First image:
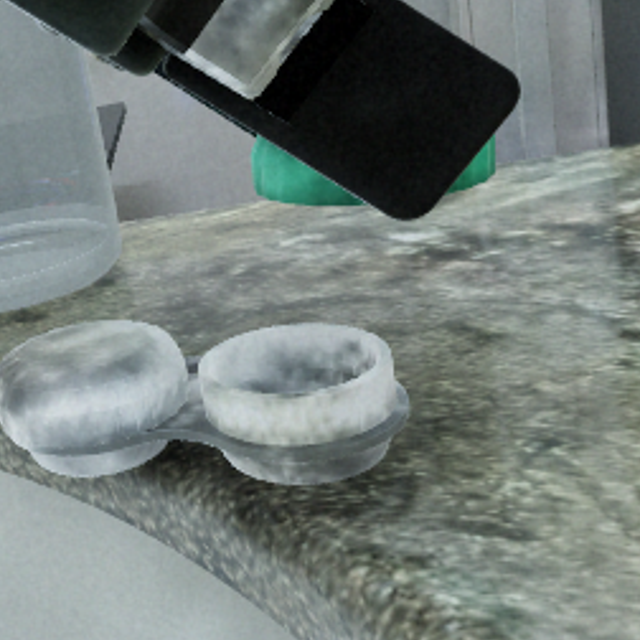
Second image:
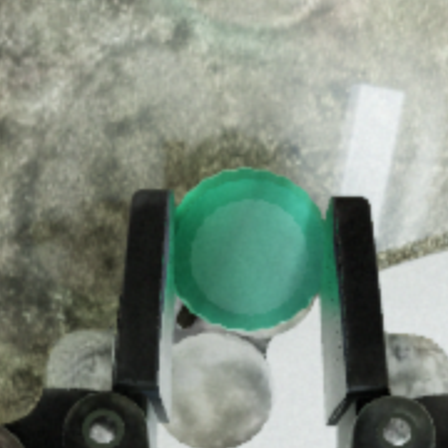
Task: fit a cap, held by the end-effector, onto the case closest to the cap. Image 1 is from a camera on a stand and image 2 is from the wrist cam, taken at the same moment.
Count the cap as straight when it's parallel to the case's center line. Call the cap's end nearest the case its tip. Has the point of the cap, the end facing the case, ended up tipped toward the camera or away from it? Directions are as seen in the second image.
Away from it

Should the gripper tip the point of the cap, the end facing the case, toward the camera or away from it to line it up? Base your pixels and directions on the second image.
Toward the camera

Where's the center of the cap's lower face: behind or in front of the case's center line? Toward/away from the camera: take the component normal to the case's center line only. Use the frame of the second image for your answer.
in front

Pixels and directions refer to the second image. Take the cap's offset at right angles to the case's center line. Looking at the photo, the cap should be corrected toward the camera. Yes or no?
No

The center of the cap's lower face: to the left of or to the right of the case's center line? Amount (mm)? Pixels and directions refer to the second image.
1 mm left

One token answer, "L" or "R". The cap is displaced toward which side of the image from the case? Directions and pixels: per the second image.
L

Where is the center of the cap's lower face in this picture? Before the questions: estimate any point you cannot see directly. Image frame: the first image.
(368, 180)

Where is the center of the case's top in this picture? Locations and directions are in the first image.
(290, 357)

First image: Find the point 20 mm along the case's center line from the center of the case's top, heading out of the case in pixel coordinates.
(271, 228)

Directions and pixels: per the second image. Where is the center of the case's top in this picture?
(263, 285)

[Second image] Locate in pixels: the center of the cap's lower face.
(246, 247)

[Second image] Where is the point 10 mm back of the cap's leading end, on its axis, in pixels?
(249, 257)

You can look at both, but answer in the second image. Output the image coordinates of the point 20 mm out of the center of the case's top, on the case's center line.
(271, 315)

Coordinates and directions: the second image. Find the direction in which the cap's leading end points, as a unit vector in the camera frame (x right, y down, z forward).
[0.00, -0.14, 0.99]

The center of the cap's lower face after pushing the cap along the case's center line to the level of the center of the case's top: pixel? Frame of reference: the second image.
(240, 222)

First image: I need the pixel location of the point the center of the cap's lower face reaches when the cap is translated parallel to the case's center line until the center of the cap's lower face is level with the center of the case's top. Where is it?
(387, 326)

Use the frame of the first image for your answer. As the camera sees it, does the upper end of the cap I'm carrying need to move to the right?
No
